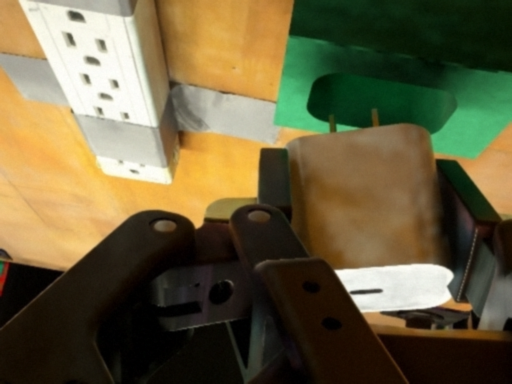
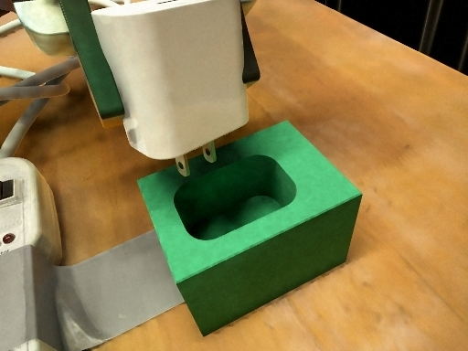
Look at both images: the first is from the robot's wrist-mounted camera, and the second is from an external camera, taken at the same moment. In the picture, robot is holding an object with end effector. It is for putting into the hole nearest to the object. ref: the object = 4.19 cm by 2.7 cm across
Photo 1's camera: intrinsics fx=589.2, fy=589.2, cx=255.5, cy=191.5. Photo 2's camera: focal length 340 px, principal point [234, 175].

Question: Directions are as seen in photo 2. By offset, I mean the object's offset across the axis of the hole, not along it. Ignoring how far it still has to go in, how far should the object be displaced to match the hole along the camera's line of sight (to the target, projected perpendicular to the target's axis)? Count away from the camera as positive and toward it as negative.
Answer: -7.6 mm
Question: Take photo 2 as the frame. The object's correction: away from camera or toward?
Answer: Toward the camera.
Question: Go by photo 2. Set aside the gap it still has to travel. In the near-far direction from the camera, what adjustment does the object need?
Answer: Move it nearer the camera.
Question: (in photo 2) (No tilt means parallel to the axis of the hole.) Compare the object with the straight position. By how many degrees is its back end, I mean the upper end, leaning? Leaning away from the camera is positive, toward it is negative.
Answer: +13°
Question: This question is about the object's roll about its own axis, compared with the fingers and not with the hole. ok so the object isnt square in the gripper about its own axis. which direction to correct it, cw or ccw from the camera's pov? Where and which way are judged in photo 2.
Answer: cw
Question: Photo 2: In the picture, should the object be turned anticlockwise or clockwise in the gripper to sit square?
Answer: clockwise
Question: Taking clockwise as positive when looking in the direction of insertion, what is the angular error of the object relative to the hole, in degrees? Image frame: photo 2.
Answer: -18°
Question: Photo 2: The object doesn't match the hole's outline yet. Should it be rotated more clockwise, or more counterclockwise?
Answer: It should be rotated more clockwise.
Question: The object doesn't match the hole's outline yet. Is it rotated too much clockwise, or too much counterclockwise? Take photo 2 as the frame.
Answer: It's rotated too much counterclockwise.
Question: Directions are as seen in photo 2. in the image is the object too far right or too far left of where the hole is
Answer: too far left
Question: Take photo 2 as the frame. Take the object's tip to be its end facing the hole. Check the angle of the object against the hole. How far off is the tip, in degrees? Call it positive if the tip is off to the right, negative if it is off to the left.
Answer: -3°
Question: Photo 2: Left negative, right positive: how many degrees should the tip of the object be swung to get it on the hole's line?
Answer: 3°
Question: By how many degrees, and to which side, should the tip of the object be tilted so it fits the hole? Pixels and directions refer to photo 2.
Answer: 3° to the right
